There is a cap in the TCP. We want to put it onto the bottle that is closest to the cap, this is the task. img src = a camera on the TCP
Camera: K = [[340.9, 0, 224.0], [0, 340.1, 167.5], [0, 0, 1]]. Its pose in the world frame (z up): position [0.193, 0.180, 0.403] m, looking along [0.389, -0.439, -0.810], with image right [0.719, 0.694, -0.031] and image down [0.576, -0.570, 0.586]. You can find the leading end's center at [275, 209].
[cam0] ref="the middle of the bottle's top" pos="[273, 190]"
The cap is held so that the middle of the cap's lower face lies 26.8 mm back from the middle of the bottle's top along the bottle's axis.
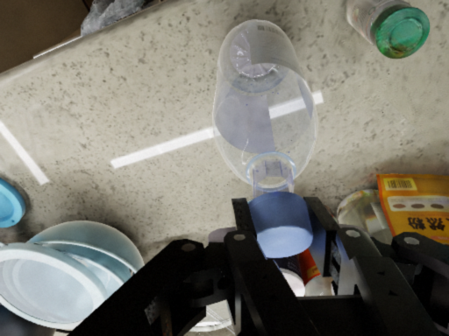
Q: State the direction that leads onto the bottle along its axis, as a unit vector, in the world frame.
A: [0.00, 0.00, -1.00]

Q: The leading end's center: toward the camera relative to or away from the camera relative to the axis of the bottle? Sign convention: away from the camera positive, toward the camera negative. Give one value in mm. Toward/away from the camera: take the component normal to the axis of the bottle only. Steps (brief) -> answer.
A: Leading end at [275, 209], bottle at [273, 190]
Gap along the axis ≈ 26.8 mm
Pushed straight on, it lands at [271, 176]
Its miss has a component of 14.0 px toward the camera
Scale that way ≈ 1.38 px/mm
Offset = 14.0 / 1.38 = 10.1 mm
=> -10.1

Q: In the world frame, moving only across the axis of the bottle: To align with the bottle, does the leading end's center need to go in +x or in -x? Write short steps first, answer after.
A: Move right ≈ 0.1 mm, along [0.58, 0.81, 0.00]
Move away from the camera ≈ 10.1 mm, along [0.81, -0.58, 0.00]
x: 0.1 × 0.58 + 10.1 × 0.81 = 8.2 mm
=> +x

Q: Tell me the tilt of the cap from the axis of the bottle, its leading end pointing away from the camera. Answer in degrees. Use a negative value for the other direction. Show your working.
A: Leading end at [275, 209]
10 mm back along its center line: [278, 227]
If it were straight, that would be at [277, 224]
The difference has a component of 3.3 px away from the camera
At about 1.51 px/mm, that's 3.3 / 1.51 = 2.2 mm
Its back end leans asin(2.2 / 10) = 13° that way, so its leading end points toward the camera
=> -13

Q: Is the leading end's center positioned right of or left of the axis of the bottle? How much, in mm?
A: left, 0.1 mm

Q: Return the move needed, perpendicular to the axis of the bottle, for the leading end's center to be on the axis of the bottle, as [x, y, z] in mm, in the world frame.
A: [8.3, -5.8, 0.0]

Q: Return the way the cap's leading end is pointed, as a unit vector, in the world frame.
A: [-0.19, 0.11, -0.98]

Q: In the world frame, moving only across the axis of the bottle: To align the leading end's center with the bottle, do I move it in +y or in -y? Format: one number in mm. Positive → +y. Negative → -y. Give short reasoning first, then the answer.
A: Move right ≈ 0.1 mm, along [0.58, 0.81, 0.00]
Move away from the camera ≈ 10.1 mm, along [0.81, -0.58, 0.00]
y: 0.1 × 0.81 + 10.1 × -0.58 = -5.8 mm
=> -5.8

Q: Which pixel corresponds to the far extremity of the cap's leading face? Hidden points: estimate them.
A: [277, 226]

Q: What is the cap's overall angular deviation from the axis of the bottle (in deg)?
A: 13°
